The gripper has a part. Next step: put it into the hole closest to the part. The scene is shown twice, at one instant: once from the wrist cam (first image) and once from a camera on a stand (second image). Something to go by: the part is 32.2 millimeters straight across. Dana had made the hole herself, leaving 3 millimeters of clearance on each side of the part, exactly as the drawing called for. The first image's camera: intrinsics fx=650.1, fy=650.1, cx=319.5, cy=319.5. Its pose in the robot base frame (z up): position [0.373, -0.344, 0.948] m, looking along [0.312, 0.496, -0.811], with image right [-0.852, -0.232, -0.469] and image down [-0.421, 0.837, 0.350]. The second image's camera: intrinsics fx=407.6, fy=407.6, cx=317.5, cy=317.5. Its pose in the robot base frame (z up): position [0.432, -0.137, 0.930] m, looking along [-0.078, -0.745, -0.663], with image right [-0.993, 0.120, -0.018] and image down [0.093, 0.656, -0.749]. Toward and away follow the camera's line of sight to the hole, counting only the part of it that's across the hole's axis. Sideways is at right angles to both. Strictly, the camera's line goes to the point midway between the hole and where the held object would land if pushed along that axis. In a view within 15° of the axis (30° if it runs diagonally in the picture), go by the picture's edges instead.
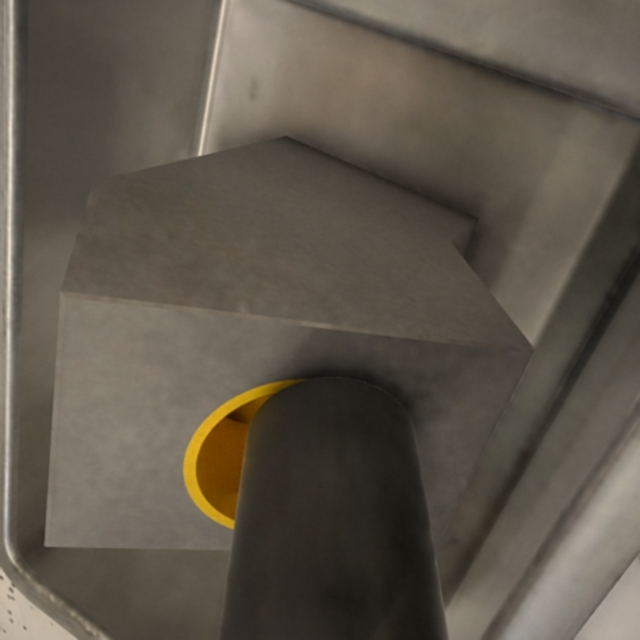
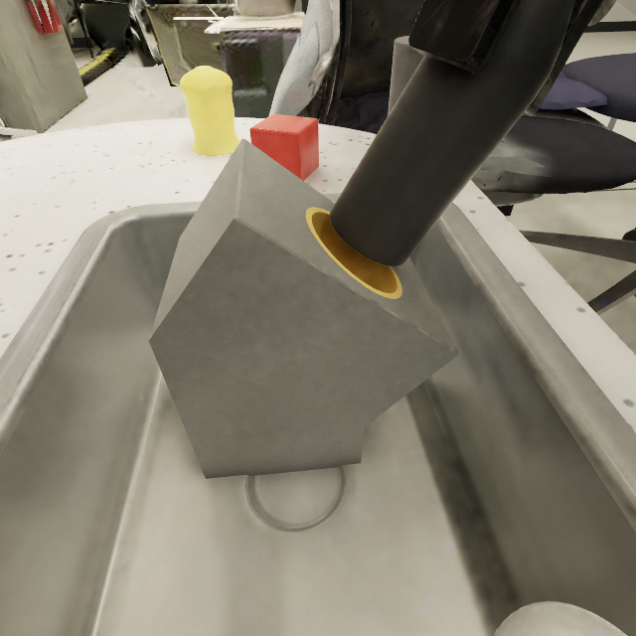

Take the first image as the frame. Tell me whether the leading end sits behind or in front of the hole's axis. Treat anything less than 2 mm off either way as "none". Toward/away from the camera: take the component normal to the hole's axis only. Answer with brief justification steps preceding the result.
The first image: leading end at (330, 439), hole at (292, 463)
The second image: leading end at (367, 237), hole at (356, 251)
Let g be the gap along the axis, d the offset away from the first image's camera, and s the offset to the right in the first image
s ≈ 8.5 mm
In the first image it looks -2.9 mm out along the axis: 0.72 g + 0.69 d - 0.03 s = -2.9
In the second image it looks 6.2 mm out along the axis: 0.96 g - 0.18 d + 0.24 s = 6.2
Solving: g = 3.0 mm, d = -7.0 mm
So: In front

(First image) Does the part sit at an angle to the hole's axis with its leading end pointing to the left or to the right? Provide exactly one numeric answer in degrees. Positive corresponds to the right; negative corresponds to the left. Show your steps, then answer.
Leading end at (330, 439)
30 mm back along its center line: (332, 577)
If it were straight, that would be at (368, 574)
The difference has a component of 35.6 px to the left
At about 6.51 px/mm, that's 35.6 / 6.51 = 5.5 mm
Its tail end leans asin(5.5 / 30) = 11° that way, so its leading end points to the right
So: 11
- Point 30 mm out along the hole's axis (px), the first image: (318, 596)
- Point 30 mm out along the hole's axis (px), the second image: (420, 181)
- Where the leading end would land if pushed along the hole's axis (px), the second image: (361, 243)
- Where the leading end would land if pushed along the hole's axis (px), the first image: (327, 429)
